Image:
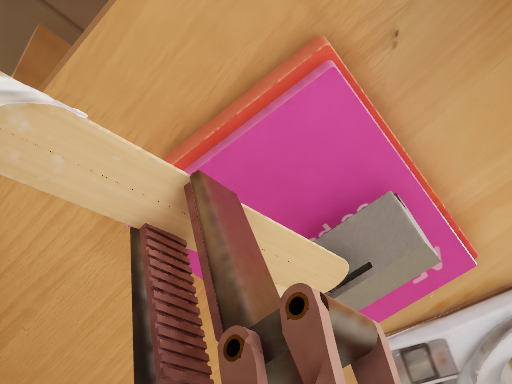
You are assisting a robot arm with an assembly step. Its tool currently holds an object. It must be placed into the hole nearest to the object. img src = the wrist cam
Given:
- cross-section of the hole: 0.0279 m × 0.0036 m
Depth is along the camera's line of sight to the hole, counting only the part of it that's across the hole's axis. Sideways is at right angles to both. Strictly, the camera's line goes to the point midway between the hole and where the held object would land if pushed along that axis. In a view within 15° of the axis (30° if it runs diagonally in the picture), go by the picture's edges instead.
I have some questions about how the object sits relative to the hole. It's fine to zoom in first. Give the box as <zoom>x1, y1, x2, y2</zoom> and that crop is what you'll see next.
<zoom>250, 190, 410, 350</zoom>
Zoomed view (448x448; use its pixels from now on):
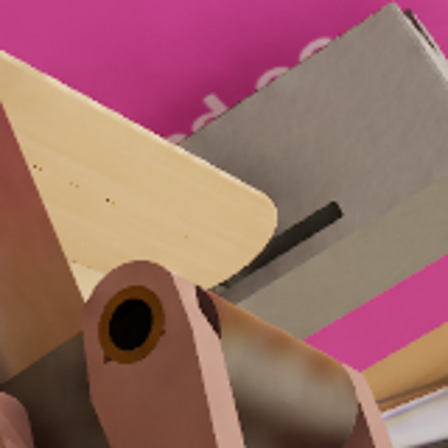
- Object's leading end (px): (245, 261)
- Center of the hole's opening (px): (275, 247)
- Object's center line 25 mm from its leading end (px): (172, 226)
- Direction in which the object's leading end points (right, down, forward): [0.60, 0.36, 0.72]
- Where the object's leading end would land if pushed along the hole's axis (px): (263, 271)
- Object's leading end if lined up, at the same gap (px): (258, 236)
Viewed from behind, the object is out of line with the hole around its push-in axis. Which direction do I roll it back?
Clockwise
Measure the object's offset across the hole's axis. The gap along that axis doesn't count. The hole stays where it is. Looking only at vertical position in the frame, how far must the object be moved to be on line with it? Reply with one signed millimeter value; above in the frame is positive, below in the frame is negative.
+5.0 mm
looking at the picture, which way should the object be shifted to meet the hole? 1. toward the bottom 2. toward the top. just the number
2
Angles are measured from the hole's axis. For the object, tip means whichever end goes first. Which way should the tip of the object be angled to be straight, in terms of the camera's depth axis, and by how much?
Away from the camera, 6°
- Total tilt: 6°
